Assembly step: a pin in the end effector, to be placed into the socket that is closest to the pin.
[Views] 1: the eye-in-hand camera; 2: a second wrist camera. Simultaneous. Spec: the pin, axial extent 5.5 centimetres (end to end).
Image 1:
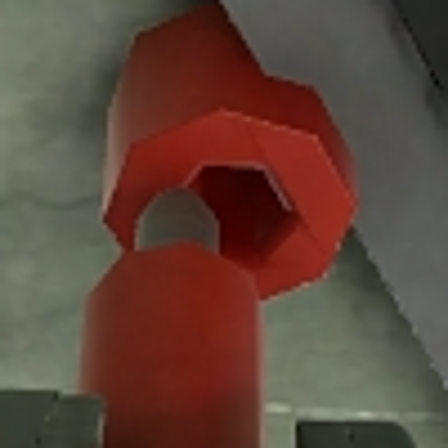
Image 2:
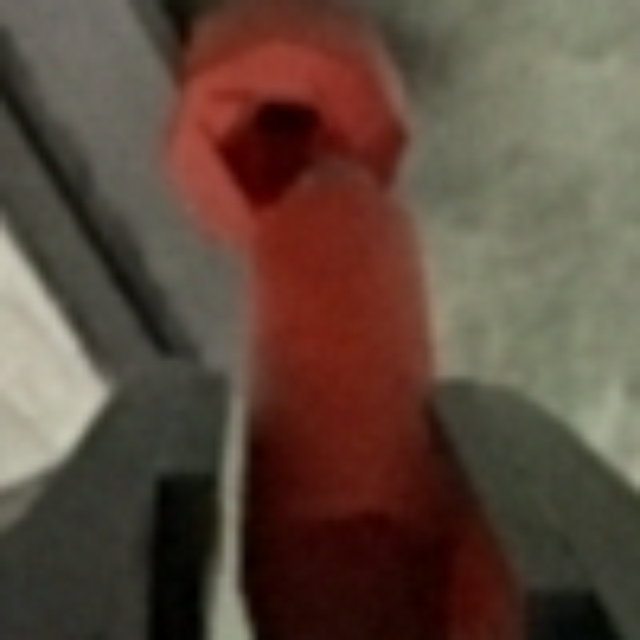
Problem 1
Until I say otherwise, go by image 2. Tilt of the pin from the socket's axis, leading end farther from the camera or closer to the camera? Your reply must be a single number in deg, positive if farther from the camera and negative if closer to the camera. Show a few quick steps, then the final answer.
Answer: If it were straight, the pin would be seen about 22° from end-on
It's seen about 25° from end-on
Its tail end leans 25 - 22 = 3° farther from the camera, so its leading end points closer to the camera
Answer: -3
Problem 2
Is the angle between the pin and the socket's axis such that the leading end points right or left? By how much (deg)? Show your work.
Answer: Leading end at [335, 177]
50 mm back along its center line: [351, 552]
If it were straight, that would be at [350, 513]
The difference has a component of 1.1 px right
At about 18.01 px/mm, that's 1.1 / 18.01 = 0.1 mm
Its tail end leans asin(0.1 / 50) = 0° that way
Answer: 0°
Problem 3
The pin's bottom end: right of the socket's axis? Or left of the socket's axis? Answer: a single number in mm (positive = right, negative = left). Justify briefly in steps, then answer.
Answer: Leading end at [335, 177], socket at [286, 152]
Gap along the axis ≈ 1.2 mm
Pushed straight in, it lands at [335, 172]
Its miss has a component of 48.6 px right
Scale that way ≈ 12.77 px/mm
Offset = 48.6 / 12.77 = 3.8 mm
Answer: 3.8
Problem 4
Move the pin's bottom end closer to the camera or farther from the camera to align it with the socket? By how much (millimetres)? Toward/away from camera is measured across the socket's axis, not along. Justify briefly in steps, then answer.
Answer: Image 2: leading end at [335, 177], socket at [286, 152]
Image 1: leading end at [178, 206], socket at [229, 215]
Let g be the gap along the axis, d the offset away from image 2's camera, and s the offset to the right in image 2
s ≈ 3.8 mm
In image 2 it looks 1.9 mm out along the axis: 0.36 g + 0.93 d - 0.03 s = 1.9
In image 1 it looks -0.7 mm out along the axis: 0.62 g - 0.79 d - 0.01 s = -0.7
Solving: g = 1.1 mm, d = 1.7 mm
Answer: 1.7 mm closer
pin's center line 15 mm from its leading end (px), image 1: [174, 329]
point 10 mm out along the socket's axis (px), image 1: [229, 300]
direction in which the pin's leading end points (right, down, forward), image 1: [0.03, -0.67, 0.74]
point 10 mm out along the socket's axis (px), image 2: [285, 201]
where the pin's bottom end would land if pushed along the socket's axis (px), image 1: [178, 196]
